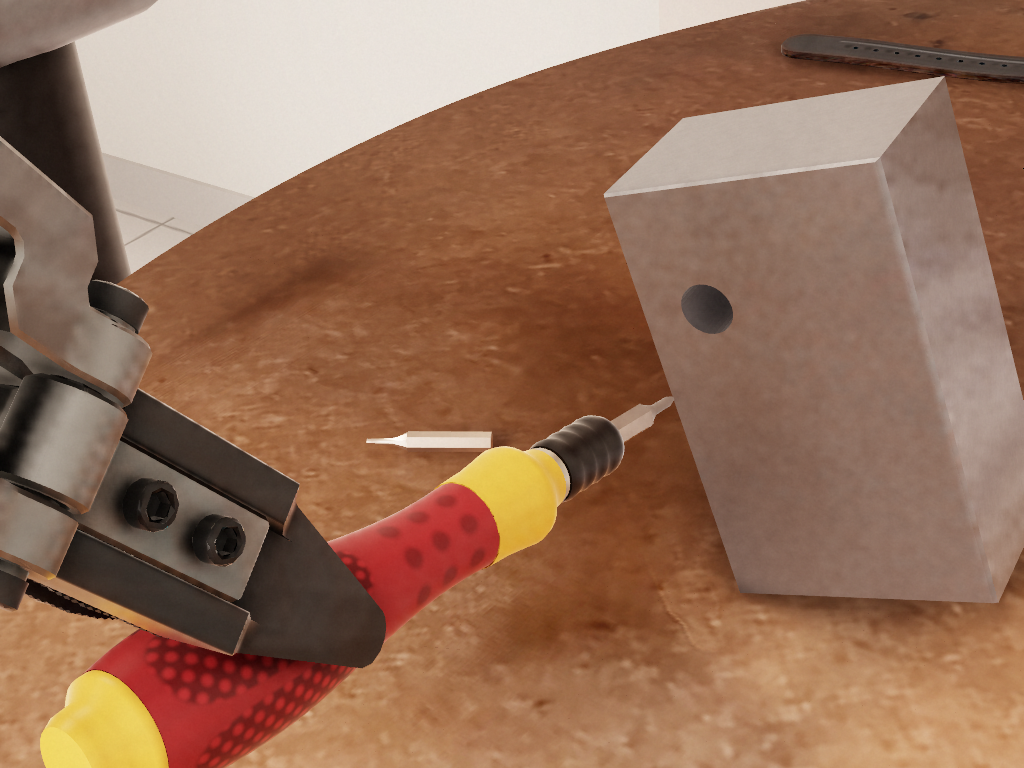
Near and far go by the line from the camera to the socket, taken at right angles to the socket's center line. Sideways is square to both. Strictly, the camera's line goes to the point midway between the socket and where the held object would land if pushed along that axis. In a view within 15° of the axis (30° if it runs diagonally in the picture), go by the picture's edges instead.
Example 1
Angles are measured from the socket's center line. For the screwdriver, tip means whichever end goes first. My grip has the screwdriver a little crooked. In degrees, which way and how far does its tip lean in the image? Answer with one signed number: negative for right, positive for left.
-13°

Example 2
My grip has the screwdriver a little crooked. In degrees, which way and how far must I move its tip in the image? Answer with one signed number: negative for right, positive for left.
13°

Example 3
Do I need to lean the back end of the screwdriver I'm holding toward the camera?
No.

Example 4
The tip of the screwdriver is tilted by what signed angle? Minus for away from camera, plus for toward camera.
-3°

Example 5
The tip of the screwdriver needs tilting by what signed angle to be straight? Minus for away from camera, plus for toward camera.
+3°

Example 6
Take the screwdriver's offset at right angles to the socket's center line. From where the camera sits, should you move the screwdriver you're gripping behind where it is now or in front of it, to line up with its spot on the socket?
In front

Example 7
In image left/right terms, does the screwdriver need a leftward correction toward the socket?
Yes
